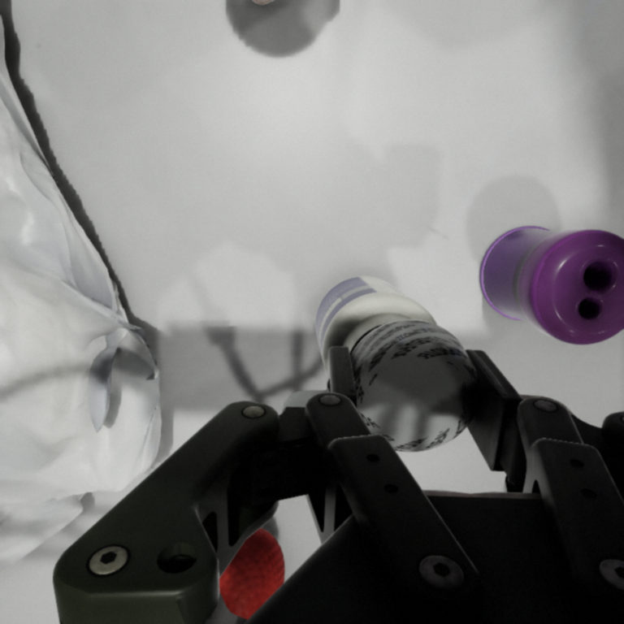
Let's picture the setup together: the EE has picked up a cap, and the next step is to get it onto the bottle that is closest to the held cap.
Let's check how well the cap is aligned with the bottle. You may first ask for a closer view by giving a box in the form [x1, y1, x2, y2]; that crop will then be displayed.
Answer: [330, 290, 520, 480]
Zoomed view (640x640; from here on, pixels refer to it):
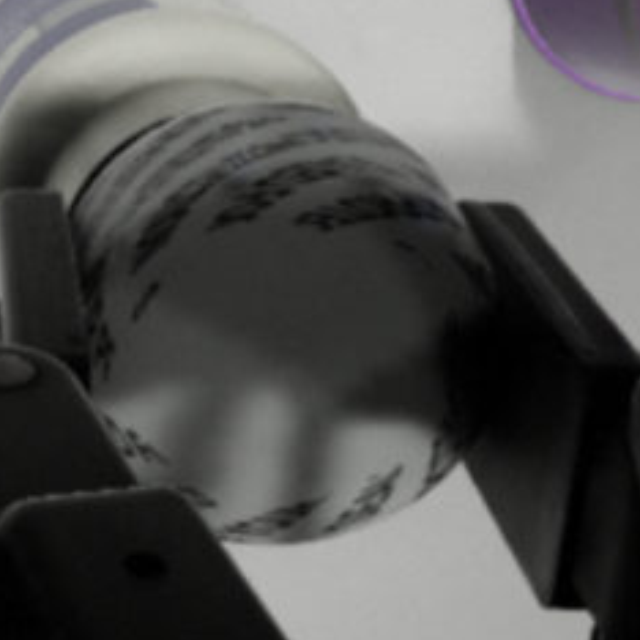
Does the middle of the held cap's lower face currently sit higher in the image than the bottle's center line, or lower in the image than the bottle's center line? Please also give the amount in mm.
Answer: 1.3 mm higher
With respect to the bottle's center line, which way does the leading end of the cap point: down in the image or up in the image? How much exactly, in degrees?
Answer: 13° up
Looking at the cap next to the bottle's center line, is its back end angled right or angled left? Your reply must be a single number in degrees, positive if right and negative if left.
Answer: -3
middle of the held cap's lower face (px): (256, 276)
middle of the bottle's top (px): (219, 270)
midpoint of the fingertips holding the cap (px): (246, 279)
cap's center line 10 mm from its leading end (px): (273, 331)
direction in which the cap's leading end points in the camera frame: [0.01, -0.40, 0.92]
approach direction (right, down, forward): [-0.04, -0.18, 0.98]
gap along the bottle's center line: 6.5 mm
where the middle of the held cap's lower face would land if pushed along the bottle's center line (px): (241, 257)
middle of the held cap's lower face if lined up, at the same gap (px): (232, 289)
